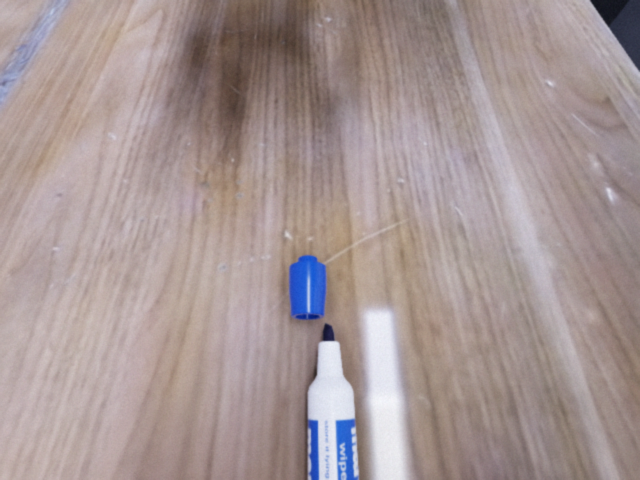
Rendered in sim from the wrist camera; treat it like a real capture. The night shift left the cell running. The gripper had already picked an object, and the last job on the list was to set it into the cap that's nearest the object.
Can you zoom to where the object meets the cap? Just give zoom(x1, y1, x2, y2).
zoom(260, 280, 390, 410)
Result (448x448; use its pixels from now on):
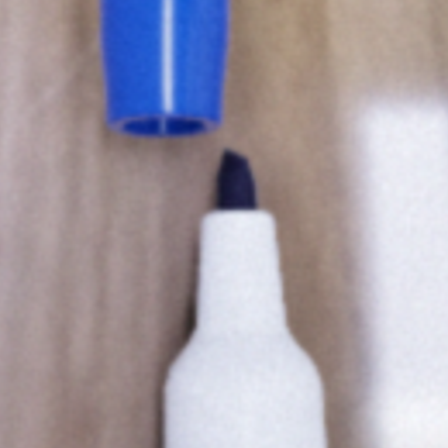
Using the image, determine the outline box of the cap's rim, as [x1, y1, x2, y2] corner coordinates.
[123, 118, 204, 135]
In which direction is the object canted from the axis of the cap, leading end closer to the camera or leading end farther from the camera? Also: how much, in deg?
farther, 1 deg
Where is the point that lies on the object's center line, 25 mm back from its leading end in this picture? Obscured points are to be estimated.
(237, 363)
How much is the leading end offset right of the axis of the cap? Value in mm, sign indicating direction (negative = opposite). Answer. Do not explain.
8.6
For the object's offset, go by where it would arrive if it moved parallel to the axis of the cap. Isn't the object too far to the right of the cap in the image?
Yes
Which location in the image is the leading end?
(230, 145)
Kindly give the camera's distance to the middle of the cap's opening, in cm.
14.0 cm
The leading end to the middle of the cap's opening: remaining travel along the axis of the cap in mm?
3.0 mm
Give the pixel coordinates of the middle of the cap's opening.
(164, 127)
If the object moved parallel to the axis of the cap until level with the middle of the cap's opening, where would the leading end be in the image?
(230, 122)
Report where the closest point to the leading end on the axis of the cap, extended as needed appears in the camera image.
(164, 150)
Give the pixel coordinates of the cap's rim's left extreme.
(123, 127)
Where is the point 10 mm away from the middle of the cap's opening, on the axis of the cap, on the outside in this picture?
(164, 206)
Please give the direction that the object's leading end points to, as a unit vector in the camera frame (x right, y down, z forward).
[-0.02, -0.89, 0.45]
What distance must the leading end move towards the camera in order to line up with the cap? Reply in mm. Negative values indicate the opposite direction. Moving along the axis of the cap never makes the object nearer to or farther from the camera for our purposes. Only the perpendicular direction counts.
-2.5
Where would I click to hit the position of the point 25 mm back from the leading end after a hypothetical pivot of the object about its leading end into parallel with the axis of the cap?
(236, 363)
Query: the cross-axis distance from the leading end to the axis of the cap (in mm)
8.9 mm
